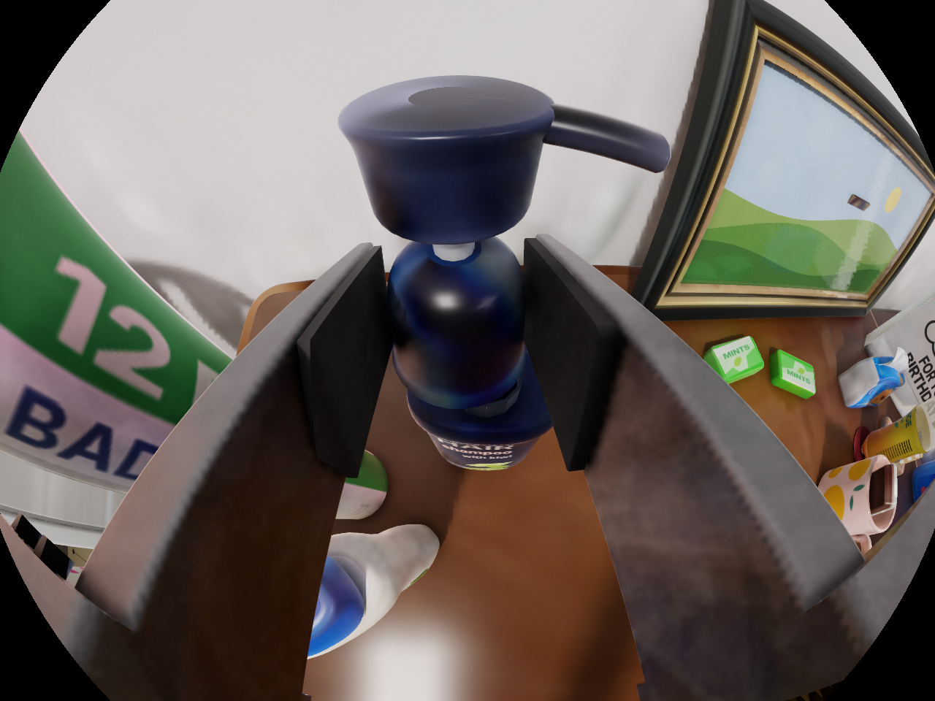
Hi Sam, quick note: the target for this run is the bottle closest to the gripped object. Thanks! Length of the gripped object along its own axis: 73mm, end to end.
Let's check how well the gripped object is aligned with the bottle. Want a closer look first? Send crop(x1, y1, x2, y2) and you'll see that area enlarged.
crop(210, 30, 780, 600)
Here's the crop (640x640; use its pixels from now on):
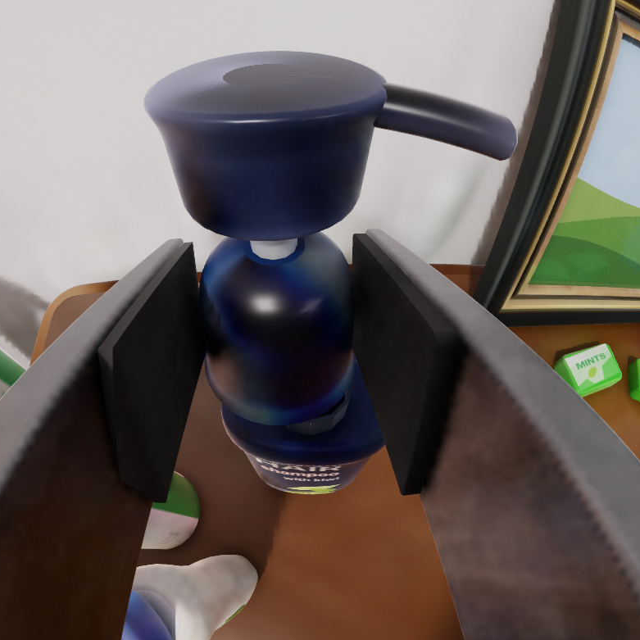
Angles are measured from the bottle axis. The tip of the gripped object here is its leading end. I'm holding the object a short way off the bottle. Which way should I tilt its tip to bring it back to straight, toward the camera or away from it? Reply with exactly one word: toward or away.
away
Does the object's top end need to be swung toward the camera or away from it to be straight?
The top end needs to be swung toward the camera.
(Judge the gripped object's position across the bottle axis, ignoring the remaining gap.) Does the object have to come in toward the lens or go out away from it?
out
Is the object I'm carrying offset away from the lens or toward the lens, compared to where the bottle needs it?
It's offset toward the lens.
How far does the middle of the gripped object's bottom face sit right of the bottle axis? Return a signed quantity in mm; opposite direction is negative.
-9.2
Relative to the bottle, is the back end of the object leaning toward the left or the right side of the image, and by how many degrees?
Toward the right side, 2 degrees
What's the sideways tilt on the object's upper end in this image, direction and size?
Right, 2°
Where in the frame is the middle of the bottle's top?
(310, 381)
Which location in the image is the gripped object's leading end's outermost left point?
(204, 356)
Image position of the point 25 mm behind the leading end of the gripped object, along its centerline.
(276, 293)
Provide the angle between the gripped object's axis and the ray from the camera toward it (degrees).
32
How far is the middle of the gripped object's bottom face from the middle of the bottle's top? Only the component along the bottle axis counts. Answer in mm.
38.4 mm
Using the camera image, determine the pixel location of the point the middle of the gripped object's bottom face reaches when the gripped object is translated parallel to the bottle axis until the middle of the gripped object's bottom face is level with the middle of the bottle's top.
(285, 402)
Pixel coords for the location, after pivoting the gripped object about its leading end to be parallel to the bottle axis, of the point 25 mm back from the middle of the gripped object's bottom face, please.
(273, 301)
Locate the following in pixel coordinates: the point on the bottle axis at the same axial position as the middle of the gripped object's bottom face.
(312, 328)
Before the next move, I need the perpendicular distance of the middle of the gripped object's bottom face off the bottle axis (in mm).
12.1
